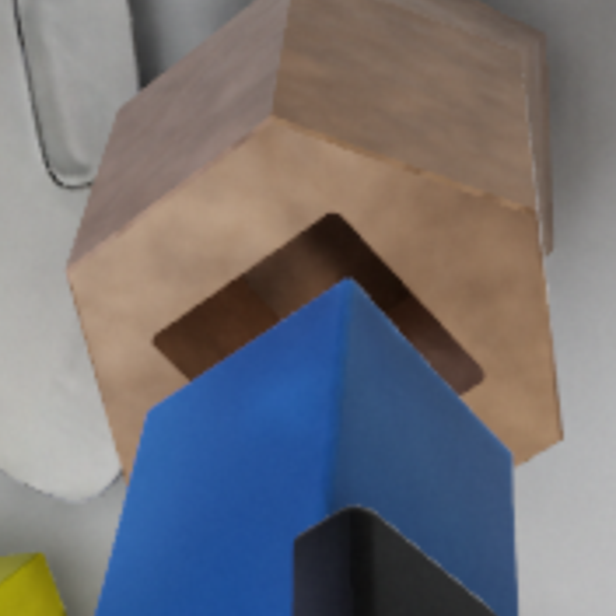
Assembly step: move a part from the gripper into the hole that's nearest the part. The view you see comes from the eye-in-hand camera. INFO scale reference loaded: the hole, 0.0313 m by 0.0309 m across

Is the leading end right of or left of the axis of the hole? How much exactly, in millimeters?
right, 2.1 mm
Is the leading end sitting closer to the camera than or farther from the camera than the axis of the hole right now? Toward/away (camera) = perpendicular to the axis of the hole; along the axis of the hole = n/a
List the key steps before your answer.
Leading end at (330, 432), hole at (319, 358)
Gap along the axis ≈ 28.5 mm
Pushed straight in, it lands at (340, 300)
Its miss has a component of 59.7 px closer to the camera
Scale that way ≈ 6.74 px/mm
Offset = 59.7 / 6.74 = 8.9 mm
So: closer
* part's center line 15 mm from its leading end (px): (322, 517)
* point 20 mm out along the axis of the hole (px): (310, 450)
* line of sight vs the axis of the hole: 33°
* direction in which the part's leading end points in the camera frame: [0.08, -0.57, 0.82]
